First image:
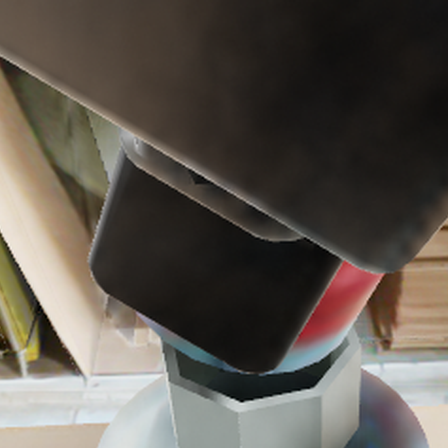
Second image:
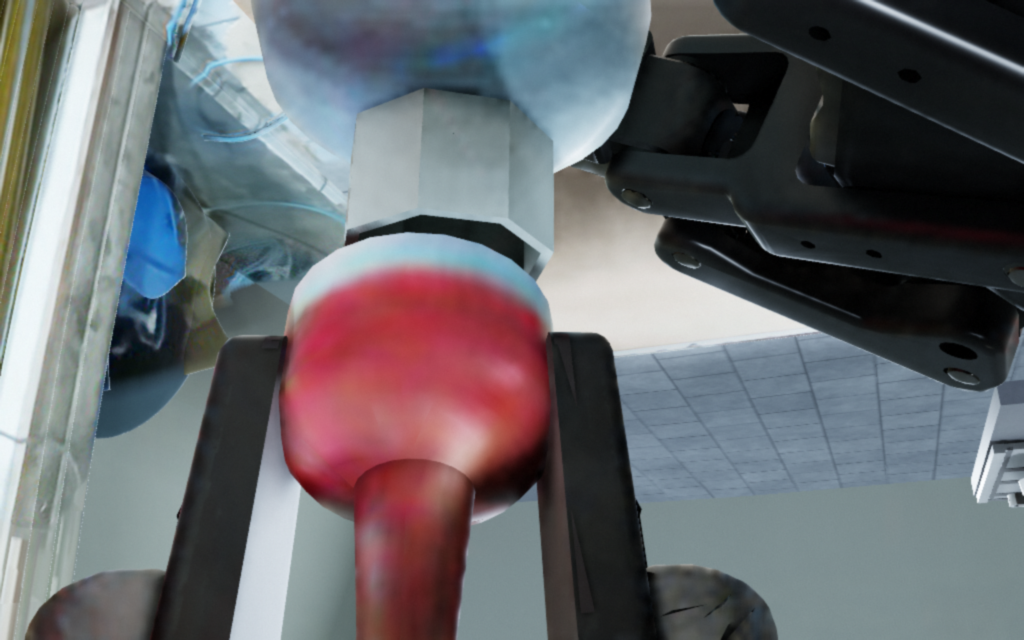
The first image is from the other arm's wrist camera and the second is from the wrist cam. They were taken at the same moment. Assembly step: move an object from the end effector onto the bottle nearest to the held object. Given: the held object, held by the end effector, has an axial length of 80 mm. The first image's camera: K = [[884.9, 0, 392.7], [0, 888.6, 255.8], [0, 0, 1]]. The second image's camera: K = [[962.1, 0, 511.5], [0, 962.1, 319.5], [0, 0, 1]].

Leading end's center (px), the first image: [244, 270]
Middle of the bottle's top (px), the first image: [259, 335]
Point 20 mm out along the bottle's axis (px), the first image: [251, 203]
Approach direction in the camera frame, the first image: [-0.05, 0.79, 0.61]
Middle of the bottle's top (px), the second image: [445, 260]
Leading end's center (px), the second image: [422, 329]
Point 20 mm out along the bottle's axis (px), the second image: [439, 423]
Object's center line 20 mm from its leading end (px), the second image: [416, 468]
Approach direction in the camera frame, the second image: [0.00, -0.93, 0.37]
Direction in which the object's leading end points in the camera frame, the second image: [-0.03, -0.71, 0.70]
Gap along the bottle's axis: 7.8 mm
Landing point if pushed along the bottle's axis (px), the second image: [424, 269]
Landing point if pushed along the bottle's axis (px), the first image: [247, 317]
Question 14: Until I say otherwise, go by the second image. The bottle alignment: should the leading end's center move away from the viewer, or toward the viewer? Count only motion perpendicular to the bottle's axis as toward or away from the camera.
Toward
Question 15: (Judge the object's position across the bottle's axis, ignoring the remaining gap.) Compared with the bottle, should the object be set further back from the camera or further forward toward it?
Further forward
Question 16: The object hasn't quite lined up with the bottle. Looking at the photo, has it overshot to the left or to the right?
It has overshot to the left.
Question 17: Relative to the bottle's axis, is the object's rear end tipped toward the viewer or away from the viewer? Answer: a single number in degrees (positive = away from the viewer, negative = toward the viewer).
-23
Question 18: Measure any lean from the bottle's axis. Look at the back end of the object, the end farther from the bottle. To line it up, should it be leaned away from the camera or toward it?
Away
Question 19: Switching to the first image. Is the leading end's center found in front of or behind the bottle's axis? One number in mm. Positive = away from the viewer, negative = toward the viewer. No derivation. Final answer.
3.5
